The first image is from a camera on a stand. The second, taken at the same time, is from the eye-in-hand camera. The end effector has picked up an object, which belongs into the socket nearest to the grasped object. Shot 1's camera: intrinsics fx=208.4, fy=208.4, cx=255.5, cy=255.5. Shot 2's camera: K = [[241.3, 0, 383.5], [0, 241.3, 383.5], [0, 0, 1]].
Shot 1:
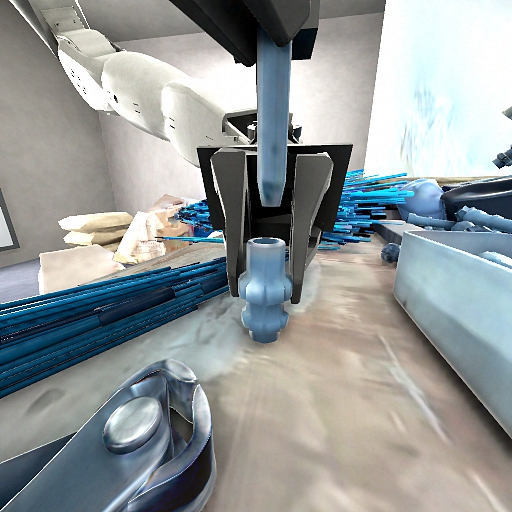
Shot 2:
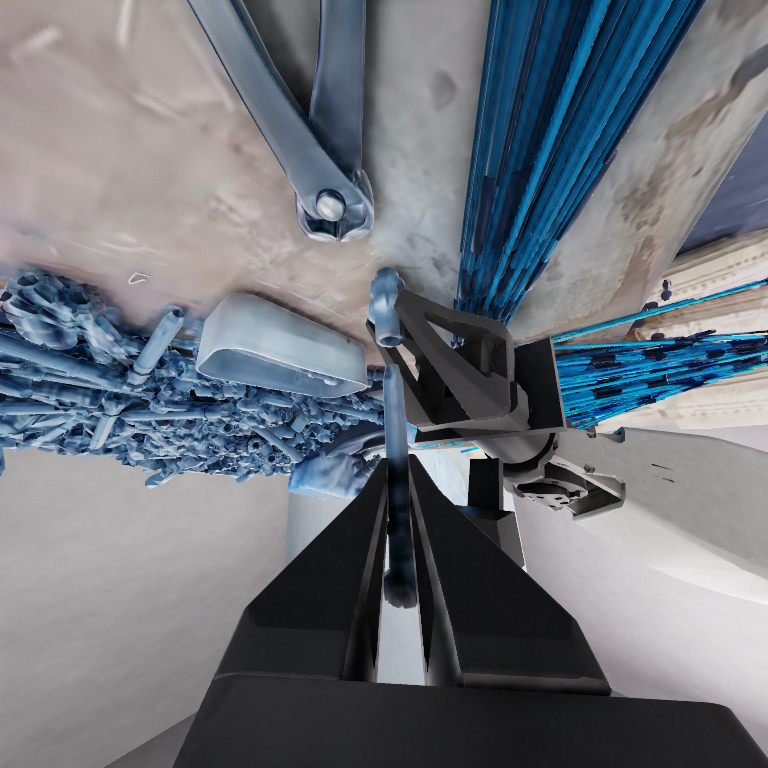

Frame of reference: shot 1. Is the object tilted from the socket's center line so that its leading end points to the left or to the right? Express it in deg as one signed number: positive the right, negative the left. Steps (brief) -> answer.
Leading end at x=270, y=206
30 mm back along its center line: x=273, y=115
If it were straight, that would be at x=272, y=115
The difference has a component of 0.9 px to the right
At about 2.96 px/mm, that's 0.9 / 2.96 = 0.3 mm
Its back end leans asin(0.3 / 30) = 1° that way, so its leading end points to the left
Answer: -1

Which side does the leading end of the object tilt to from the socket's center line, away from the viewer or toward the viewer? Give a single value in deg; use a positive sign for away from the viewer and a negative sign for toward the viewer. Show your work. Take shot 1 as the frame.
Leading end at x=270, y=206
30 mm back along its center line: x=273, y=115
If it were straight, that would be at x=272, y=115
The difference has a component of 0.3 px away from the viewer
At about 1.08 px/mm, that's 0.3 / 1.08 = 0.3 mm
Its back end leans asin(0.3 / 30) = 1° that way, so its leading end points toward the viewer
Answer: -1

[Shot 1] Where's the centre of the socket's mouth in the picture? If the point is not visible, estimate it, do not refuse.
x=265, y=241

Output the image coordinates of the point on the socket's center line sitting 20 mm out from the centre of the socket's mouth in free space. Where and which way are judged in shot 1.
x=266, y=187

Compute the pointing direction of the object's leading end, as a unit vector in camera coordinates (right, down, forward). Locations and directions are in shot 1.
[-0.01, 0.96, 0.27]

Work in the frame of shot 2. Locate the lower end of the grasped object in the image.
x=391, y=366

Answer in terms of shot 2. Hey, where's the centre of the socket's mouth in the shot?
x=390, y=341

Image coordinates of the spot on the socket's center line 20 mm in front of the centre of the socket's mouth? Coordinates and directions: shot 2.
x=392, y=376

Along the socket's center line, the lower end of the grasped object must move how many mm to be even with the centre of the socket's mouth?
13.2 mm

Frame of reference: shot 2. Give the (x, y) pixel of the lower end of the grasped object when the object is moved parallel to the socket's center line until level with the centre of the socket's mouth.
x=390, y=343

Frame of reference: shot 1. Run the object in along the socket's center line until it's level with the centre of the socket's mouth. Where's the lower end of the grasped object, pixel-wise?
x=270, y=240

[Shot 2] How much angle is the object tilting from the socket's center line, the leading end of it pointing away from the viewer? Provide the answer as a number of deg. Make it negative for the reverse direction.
-1
